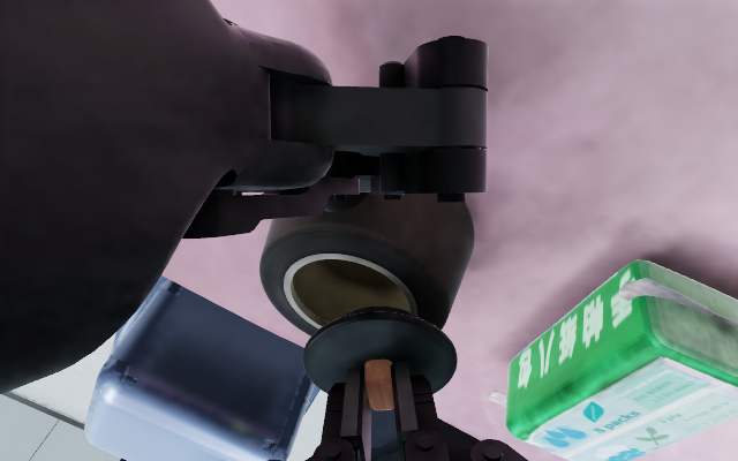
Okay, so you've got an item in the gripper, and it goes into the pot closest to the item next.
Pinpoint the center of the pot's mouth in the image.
(349, 302)
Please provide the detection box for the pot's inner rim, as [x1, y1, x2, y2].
[290, 259, 410, 339]
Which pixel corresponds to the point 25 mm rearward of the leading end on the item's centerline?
(379, 394)
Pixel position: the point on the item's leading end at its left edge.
(329, 332)
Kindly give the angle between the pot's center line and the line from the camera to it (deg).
54 deg
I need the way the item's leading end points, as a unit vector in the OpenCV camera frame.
[0.02, -0.65, 0.76]
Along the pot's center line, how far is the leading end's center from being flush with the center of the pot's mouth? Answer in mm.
13.8 mm
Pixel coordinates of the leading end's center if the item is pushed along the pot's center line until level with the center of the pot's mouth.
(386, 312)
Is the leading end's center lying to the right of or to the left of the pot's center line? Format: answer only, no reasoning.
Right
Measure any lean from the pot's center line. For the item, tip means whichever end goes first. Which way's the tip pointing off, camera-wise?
Away from the camera.
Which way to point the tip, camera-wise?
Toward the camera.
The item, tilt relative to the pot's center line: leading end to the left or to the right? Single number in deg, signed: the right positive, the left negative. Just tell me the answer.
-12
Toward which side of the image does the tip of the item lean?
Left
